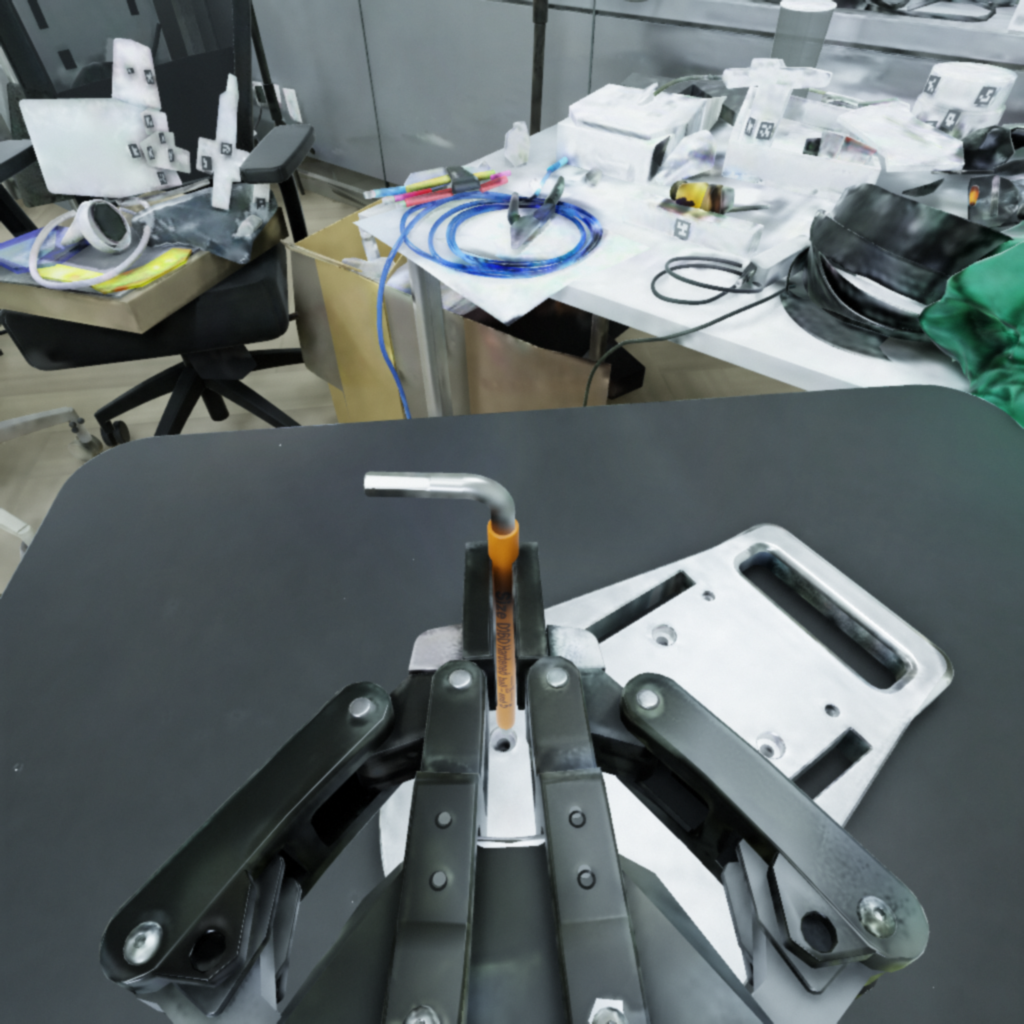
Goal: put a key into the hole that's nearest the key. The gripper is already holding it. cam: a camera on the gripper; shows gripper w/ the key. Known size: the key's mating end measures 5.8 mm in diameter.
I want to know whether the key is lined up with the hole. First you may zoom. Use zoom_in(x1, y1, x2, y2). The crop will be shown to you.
zoom_in(440, 670, 600, 830)
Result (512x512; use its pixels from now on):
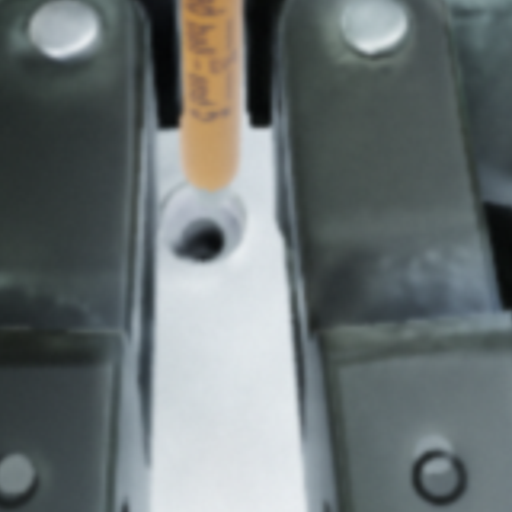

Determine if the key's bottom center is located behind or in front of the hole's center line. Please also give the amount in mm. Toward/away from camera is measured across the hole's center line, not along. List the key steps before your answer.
Bottom at [211, 192], hole at [201, 220]
Gap along the axis ≈ 31.0 mm
Pushed straight in, it lands at [215, 288]
Its miss has a component of 68.0 px toward the viewer
Scale that way ≈ 6.9 px/mm
Offset = 68.0 / 6.9 = 9.9 mm
So: 9.9 mm in front

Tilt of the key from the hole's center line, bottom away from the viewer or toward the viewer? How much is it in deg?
5° away

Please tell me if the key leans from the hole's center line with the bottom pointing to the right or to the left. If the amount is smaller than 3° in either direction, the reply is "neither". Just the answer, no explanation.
neither

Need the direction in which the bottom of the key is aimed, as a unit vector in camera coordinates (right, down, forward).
[0.00, 0.62, 0.79]

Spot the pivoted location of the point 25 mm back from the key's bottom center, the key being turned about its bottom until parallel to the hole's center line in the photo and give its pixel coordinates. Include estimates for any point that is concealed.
[207, 102]

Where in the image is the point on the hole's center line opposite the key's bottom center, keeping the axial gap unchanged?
[196, 121]
